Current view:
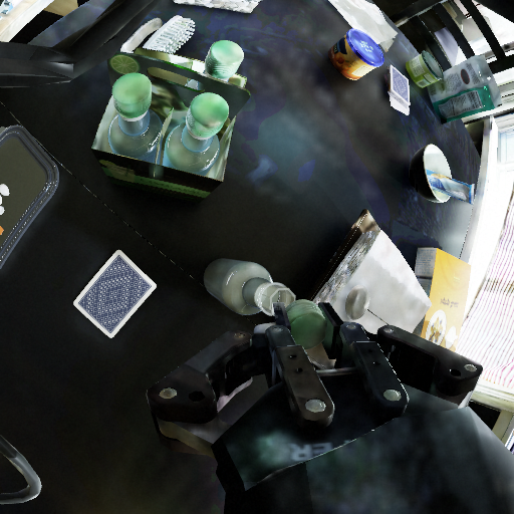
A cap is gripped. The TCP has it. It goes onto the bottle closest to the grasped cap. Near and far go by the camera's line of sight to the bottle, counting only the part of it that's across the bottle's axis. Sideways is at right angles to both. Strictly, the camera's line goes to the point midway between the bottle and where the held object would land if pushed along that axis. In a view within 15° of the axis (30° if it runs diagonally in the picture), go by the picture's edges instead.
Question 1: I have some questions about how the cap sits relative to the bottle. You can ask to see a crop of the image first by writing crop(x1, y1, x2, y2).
crop(240, 250, 350, 360)
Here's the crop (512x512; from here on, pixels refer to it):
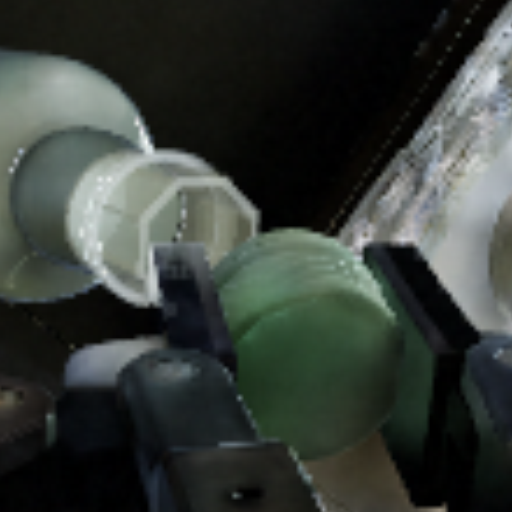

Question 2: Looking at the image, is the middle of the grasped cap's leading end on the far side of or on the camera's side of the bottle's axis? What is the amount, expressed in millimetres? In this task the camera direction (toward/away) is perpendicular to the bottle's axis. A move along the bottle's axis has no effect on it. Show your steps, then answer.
Leading end at (284, 312), bottle at (198, 243)
Gap along the axis ≈ 12.4 mm
Pushed straight on, it lands at (240, 293)
Its miss has a component of 57.1 px away from the camera
Scale that way ≈ 5.87 px/mm
Offset = 57.1 / 5.87 = 9.7 mm
Answer: 9.7 mm to the far side

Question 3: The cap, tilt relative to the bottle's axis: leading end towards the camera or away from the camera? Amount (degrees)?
14° away

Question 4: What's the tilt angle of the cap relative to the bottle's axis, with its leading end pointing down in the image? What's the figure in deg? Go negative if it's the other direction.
-19

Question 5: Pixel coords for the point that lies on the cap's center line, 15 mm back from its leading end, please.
(305, 362)

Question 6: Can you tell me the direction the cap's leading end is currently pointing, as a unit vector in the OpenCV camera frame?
[-0.02, -0.22, 0.98]

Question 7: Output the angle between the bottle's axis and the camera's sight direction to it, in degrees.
30

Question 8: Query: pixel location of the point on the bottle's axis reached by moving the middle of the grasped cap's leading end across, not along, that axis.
(241, 260)

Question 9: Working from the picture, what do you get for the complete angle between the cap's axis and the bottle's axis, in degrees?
23

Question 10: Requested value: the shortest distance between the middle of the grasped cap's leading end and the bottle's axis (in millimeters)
10.7
